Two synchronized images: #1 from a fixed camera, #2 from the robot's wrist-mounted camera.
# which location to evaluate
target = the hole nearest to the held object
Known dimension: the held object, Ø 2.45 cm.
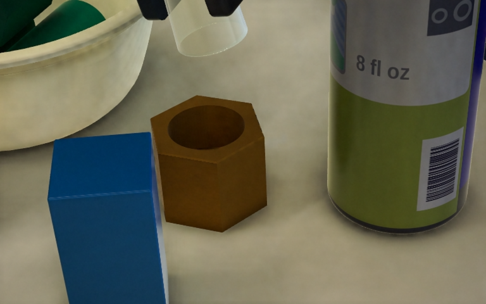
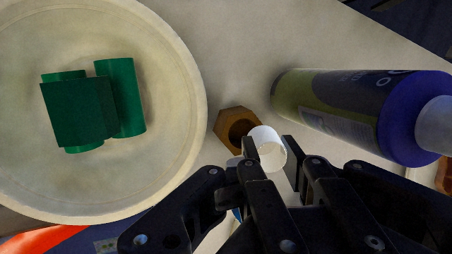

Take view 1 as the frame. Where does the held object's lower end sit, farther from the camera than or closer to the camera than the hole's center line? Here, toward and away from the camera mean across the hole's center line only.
Farther

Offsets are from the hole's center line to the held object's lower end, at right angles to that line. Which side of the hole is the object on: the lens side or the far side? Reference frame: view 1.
the far side

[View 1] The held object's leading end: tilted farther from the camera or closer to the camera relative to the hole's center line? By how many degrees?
Closer, 5°

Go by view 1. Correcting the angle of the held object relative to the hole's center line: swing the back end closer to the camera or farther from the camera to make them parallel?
Closer

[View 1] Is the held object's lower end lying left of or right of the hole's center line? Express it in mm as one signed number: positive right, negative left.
+4.5

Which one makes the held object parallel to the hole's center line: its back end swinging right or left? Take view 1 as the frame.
Right

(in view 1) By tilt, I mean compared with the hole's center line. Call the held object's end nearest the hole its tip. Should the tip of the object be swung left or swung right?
It should be swung left.
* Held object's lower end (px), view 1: [212, 38]
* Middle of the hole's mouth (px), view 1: [206, 126]
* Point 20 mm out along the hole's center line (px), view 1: [202, 79]
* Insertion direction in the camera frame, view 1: [0.04, 0.81, 0.59]
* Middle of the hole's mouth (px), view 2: [243, 133]
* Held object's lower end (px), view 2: [262, 140]
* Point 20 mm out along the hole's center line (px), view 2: [251, 140]
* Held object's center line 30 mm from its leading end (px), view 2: [270, 156]
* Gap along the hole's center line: 34.6 mm
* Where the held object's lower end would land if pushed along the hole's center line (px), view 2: [246, 129]
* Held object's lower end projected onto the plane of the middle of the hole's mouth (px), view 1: [218, 123]
